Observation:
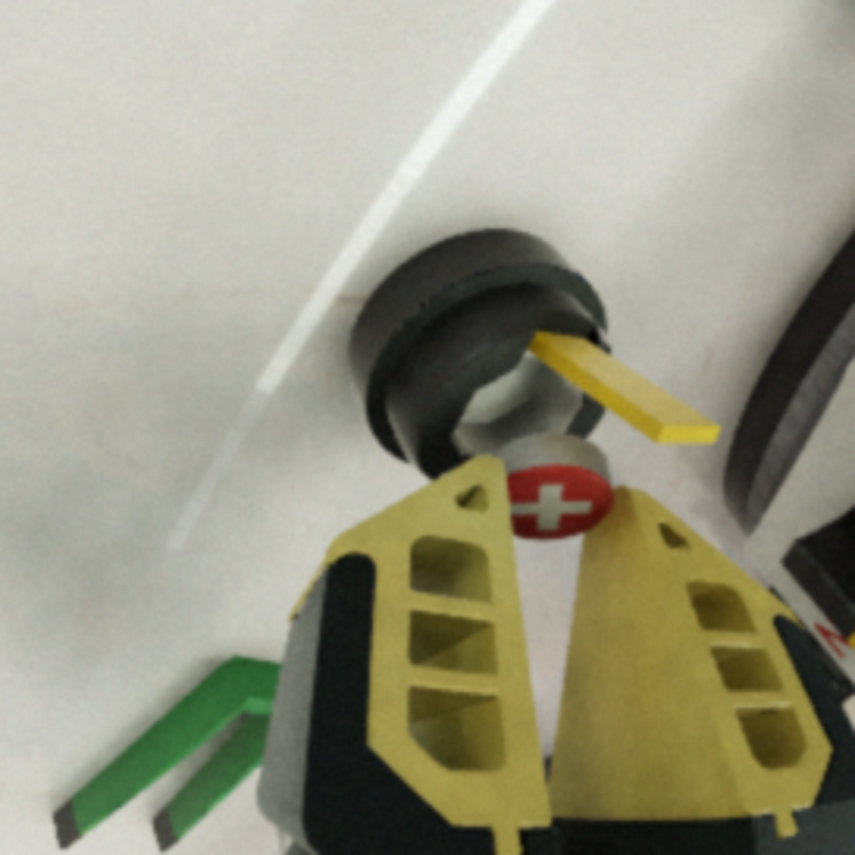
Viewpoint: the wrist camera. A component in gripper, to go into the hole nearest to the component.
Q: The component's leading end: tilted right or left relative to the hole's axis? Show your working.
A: Leading end at [546, 470]
10 mm back along its center line: [550, 518]
If it were straight, that would be at [574, 512]
The difference has a component of 23.0 px left
At about 5.93 px/mm, that's 23.0 / 5.93 = 3.9 mm
Its rear end leans asin(3.9 / 10) = 23° that way, so its leading end points right
Answer: Right
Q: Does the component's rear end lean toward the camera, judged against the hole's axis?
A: Yes
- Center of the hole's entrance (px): [517, 426]
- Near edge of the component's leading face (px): [526, 434]
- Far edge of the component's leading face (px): [564, 502]
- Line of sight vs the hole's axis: 54 degrees
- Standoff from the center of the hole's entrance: 11.4 mm
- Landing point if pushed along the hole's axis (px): [517, 427]
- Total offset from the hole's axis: 0.4 mm
